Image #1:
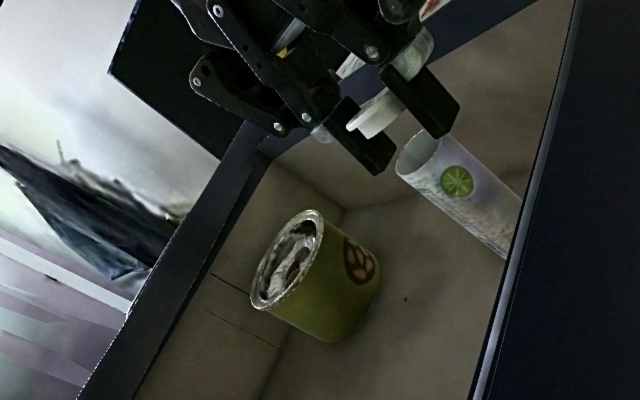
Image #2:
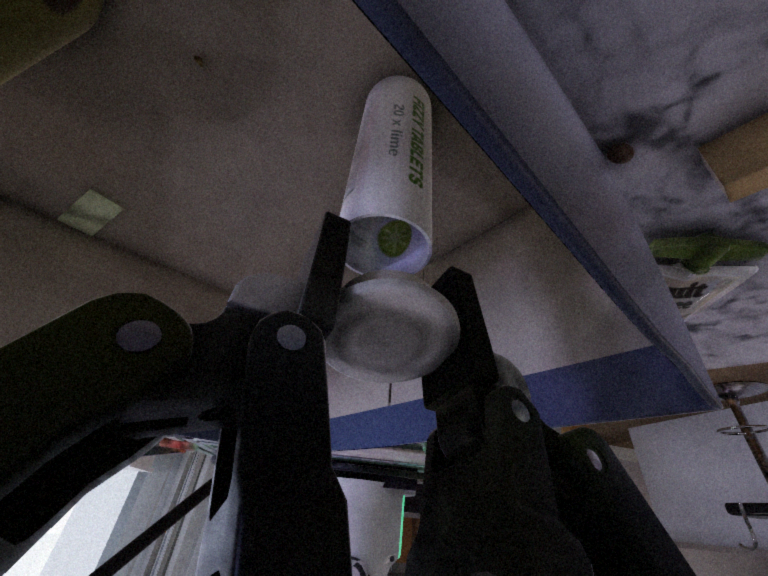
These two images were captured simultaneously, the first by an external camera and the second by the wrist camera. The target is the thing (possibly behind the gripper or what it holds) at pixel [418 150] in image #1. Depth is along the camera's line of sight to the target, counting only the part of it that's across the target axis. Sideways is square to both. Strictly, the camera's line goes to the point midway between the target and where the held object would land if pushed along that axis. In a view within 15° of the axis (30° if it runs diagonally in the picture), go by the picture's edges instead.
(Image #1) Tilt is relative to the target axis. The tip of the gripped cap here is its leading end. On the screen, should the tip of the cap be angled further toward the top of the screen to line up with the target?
Yes
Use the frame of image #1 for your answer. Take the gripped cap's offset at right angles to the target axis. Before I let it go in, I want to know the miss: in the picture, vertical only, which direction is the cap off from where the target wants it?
Up
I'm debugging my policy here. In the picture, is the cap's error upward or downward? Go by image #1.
Upward
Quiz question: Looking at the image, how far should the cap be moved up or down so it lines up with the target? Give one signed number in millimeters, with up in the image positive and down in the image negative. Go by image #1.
-2.8 mm
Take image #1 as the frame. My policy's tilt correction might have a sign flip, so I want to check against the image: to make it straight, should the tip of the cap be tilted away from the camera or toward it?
The tip should be tilted away from the camera.
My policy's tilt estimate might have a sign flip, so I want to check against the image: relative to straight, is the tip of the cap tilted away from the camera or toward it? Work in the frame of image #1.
The tip is tilted toward the camera.
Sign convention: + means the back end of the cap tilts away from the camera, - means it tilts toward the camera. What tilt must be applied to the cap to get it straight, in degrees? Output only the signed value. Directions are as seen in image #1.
-14
